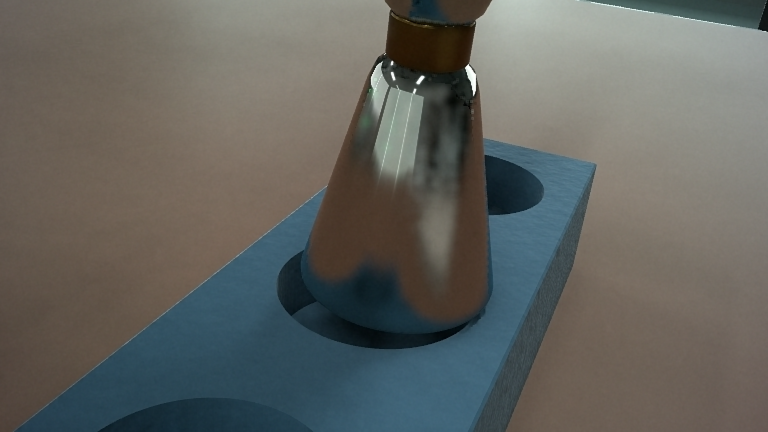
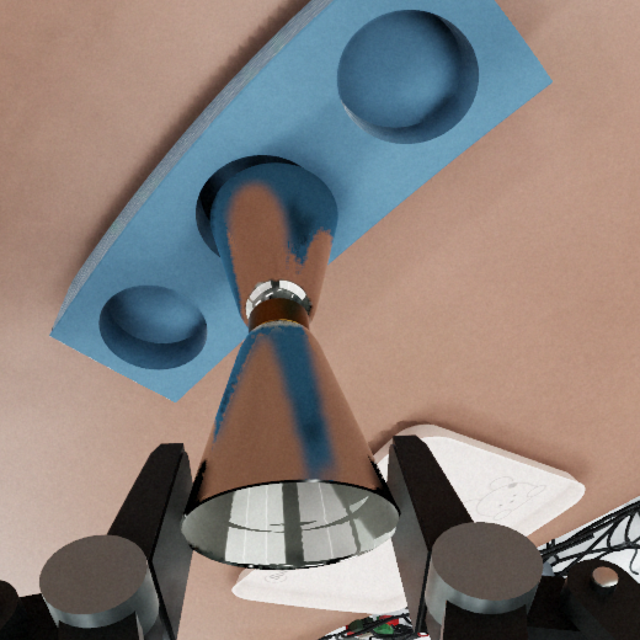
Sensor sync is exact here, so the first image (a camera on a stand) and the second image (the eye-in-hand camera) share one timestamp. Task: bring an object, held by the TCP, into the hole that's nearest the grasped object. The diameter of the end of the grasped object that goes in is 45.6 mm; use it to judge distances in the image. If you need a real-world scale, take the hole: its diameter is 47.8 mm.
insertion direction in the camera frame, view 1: [-0.09, 0.88, 0.46]
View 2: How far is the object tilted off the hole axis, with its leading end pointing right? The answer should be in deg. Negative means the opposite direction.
0
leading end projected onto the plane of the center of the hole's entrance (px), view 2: [273, 214]
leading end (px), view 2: [274, 219]
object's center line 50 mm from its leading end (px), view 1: [425, 69]
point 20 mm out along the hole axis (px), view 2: [261, 243]
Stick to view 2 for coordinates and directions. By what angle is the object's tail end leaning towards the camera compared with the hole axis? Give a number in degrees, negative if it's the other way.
-4
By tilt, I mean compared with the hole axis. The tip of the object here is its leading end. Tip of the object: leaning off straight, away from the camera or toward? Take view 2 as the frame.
Toward
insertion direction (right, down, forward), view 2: [-0.10, -0.73, 0.68]
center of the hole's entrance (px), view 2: [261, 215]
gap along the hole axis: 3.6 mm
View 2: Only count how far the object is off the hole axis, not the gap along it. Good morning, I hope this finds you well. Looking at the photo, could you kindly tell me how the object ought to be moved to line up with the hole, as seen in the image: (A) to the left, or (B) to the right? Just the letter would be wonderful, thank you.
A
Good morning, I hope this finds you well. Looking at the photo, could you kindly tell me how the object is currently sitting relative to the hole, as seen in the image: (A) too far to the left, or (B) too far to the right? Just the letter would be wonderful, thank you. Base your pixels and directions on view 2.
B
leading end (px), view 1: [397, 270]
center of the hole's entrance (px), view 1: [378, 286]
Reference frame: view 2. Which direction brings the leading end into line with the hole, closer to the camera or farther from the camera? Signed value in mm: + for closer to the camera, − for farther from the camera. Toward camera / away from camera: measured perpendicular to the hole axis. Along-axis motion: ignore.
-0.2
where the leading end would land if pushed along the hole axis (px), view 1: [395, 283]
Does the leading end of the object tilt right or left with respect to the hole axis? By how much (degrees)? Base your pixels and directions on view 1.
left, 1°
